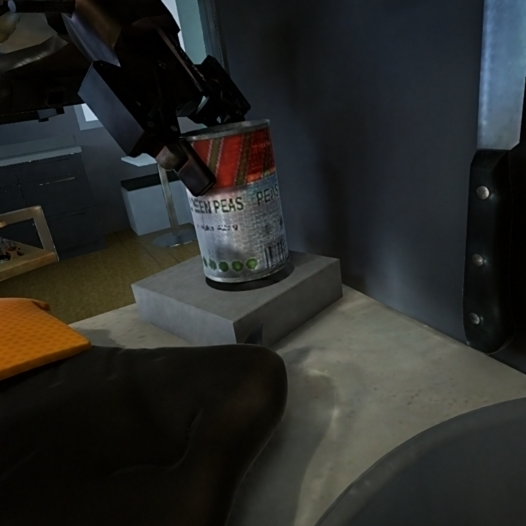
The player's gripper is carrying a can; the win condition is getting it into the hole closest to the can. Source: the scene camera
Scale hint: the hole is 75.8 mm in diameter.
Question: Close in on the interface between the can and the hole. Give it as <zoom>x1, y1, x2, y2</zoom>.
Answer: <zoom>100, 90, 400, 390</zoom>
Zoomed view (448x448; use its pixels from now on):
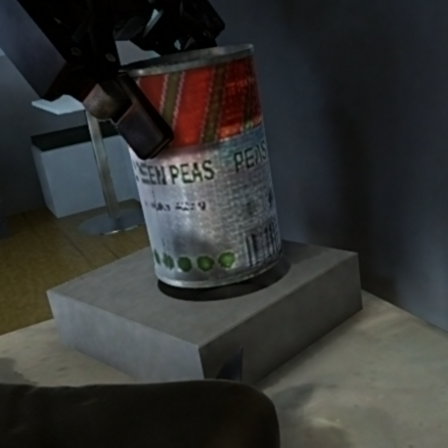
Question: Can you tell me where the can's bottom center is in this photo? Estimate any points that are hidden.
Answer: [219, 259]
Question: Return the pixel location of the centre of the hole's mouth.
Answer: [224, 271]
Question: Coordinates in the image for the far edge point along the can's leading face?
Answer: [215, 237]
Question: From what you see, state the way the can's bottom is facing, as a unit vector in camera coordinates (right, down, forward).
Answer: [0.16, 0.91, 0.38]
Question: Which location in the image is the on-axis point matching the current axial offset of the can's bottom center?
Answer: [223, 266]
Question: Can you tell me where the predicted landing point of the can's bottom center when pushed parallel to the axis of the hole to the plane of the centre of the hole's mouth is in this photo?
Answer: [220, 264]
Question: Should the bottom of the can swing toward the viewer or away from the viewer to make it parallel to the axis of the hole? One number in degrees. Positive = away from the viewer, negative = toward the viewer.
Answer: -1
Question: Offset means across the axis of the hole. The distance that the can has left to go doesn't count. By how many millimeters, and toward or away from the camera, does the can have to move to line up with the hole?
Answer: 12 mm toward the camera.
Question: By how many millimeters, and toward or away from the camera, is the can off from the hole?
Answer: 12 mm away from the camera.
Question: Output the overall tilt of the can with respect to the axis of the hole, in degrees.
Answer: 1
